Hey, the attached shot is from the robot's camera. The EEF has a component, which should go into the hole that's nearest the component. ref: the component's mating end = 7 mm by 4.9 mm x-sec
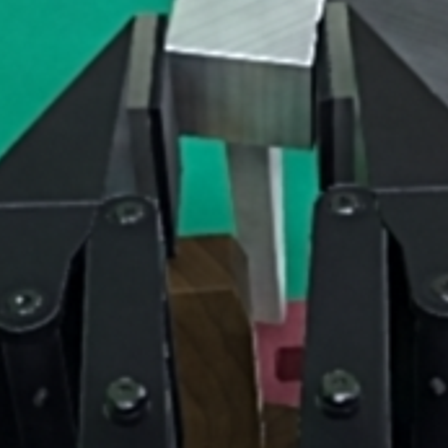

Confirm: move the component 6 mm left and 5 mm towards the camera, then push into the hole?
Not yet. That move goes the wrong way. Swing the component's top 10° away from the camera, pivoting on its leading end. Roll it 12° counterclockwise, as seen from its top. Move the component 6 mm right and 5 mm towards the camera. Then guide it straight in.
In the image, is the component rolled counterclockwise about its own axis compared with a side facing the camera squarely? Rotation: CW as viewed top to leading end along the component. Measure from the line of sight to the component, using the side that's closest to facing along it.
No
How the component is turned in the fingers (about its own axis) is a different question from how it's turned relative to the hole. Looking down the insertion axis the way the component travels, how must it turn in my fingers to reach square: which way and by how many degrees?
Counterclockwise, 11 degrees
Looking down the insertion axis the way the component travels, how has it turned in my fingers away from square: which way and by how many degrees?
Clockwise, 11 degrees
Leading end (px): [265, 316]
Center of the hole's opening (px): [301, 363]
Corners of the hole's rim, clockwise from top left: [273, 347], [327, 344], [330, 379], [275, 382]
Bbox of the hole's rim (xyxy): [273, 344, 330, 382]
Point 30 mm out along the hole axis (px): [296, 259]
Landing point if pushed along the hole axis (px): [267, 342]
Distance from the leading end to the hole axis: 8 mm
